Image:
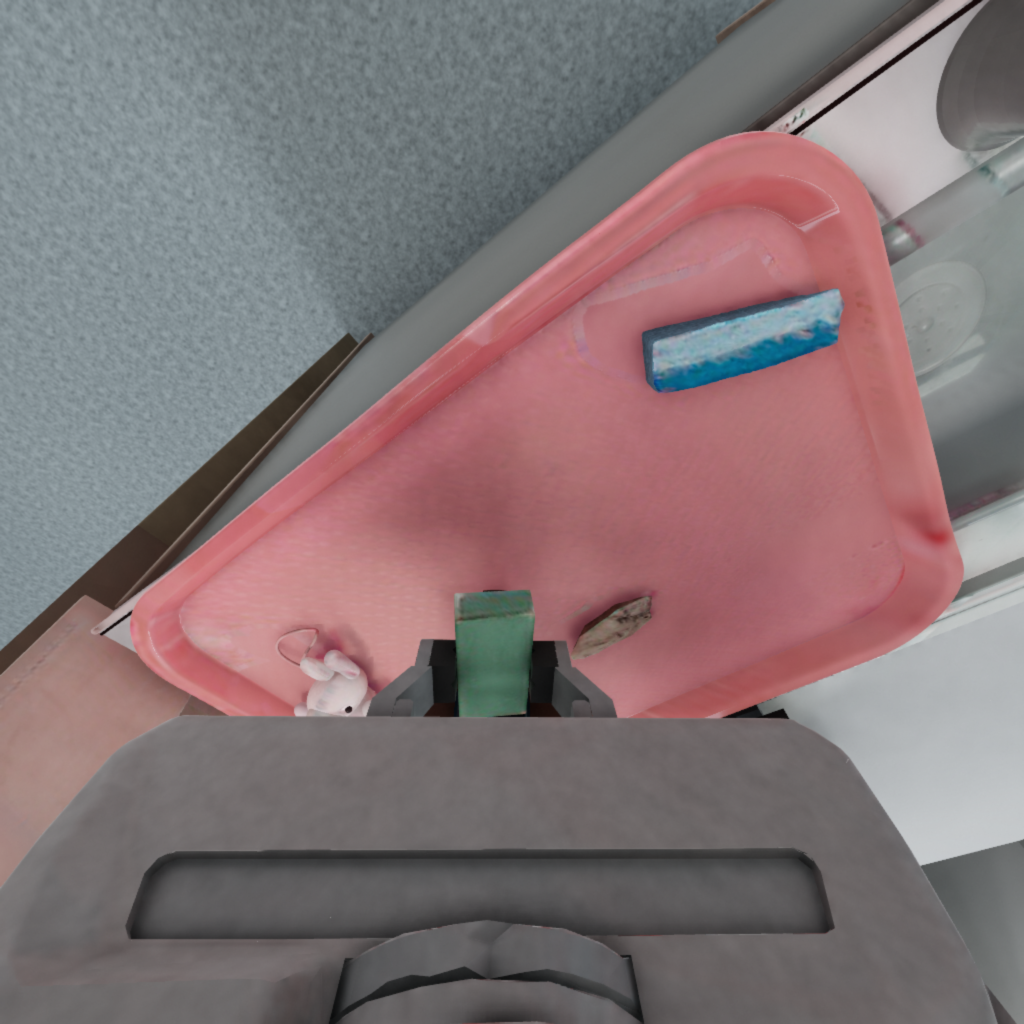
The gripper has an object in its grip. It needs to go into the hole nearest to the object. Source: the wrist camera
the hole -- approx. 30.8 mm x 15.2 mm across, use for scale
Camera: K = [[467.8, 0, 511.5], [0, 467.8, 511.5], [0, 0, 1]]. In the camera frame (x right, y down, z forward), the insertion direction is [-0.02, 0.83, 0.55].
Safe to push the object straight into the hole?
No. Twist the object 6° clockwise, as seen from its tail end. Then guide it straight in.
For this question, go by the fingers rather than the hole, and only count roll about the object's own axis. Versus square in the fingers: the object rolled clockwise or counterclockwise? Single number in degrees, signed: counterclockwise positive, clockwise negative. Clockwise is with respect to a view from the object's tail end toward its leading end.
5
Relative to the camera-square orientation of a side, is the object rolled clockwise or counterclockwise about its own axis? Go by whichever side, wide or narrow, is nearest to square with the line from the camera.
counterclockwise
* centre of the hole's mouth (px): [492, 707]
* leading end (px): [491, 703]
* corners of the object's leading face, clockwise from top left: [458, 692], [522, 687], [526, 714], [459, 720]
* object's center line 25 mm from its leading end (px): [492, 667]
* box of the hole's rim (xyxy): [455, 692, 527, 723]
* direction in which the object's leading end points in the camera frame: [-0.04, 0.82, 0.57]
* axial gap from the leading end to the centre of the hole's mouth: 3.0 mm
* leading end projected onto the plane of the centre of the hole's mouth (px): [491, 707]
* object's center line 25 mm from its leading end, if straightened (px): [491, 666]
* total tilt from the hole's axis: 1°
